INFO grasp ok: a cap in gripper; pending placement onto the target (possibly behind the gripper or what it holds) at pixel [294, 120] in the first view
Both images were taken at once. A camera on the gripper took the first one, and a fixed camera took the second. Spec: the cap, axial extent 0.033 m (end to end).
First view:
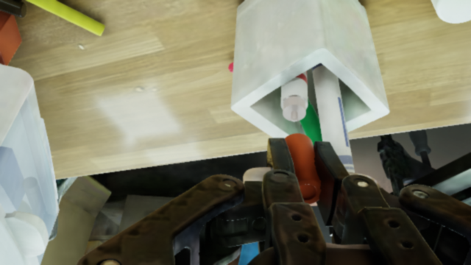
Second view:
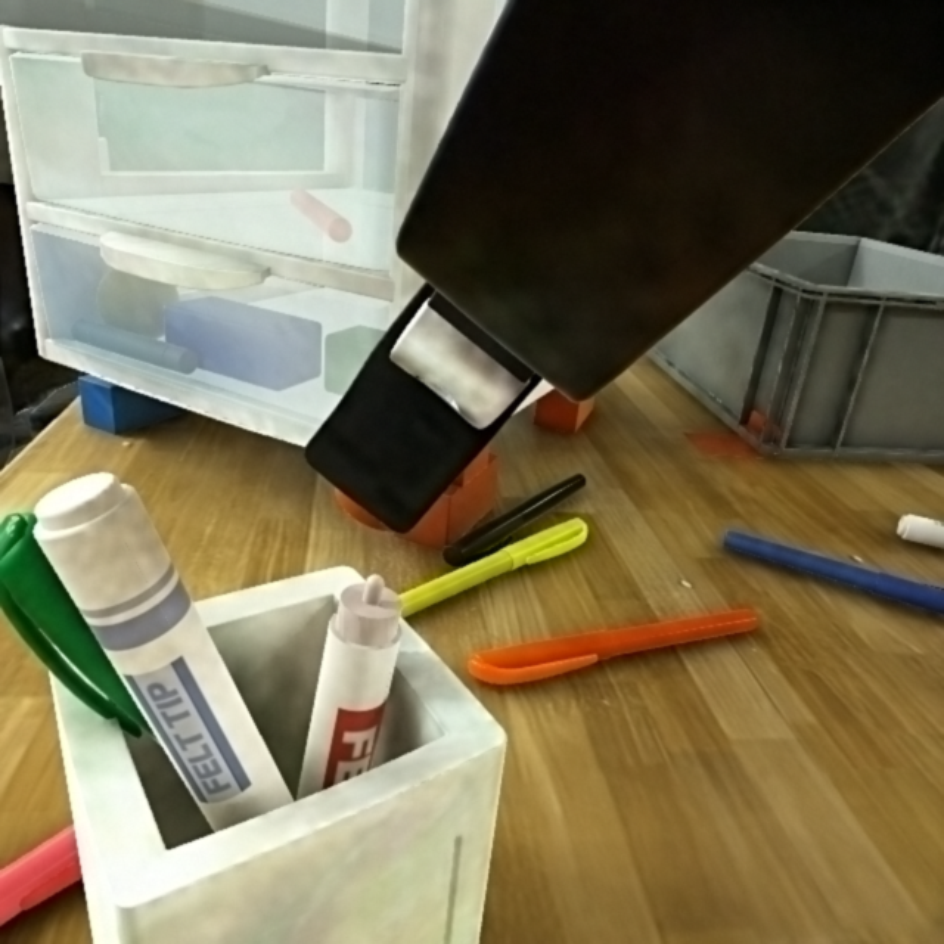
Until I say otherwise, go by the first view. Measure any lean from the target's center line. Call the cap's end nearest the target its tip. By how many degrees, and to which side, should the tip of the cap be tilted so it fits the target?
5° to the right

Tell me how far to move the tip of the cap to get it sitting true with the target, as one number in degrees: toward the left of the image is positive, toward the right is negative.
-5°

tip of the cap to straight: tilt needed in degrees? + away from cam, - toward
-21°

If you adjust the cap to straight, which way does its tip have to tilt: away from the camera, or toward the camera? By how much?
Toward the camera, 21 degrees

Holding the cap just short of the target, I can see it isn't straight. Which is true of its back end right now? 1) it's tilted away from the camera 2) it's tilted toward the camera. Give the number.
2
